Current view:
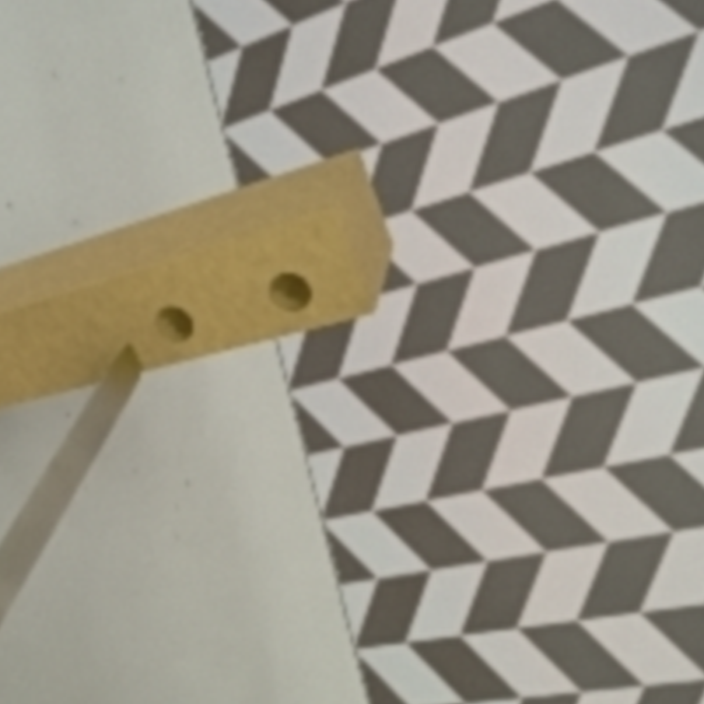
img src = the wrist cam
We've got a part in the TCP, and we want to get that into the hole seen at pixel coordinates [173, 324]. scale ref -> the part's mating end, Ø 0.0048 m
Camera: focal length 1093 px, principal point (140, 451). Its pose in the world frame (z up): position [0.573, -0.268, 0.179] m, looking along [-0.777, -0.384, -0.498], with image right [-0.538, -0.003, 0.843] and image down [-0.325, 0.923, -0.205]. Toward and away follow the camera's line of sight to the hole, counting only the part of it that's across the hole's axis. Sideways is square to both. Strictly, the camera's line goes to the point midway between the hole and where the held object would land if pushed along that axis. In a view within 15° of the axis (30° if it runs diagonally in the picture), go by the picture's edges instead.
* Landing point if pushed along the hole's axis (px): (141, 345)
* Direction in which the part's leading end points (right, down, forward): [0.31, -0.59, 0.75]
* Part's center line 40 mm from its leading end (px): (29, 533)
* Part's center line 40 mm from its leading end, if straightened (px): (30, 533)

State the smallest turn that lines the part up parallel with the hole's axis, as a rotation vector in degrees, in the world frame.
[0, 0, 0]
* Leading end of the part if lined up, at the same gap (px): (168, 334)

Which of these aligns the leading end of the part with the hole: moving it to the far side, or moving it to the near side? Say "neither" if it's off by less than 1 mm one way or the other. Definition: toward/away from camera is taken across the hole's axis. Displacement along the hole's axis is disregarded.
Near side

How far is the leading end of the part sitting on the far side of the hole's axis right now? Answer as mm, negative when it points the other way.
+6.1

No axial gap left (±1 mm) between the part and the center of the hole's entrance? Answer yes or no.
No
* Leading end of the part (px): (135, 355)
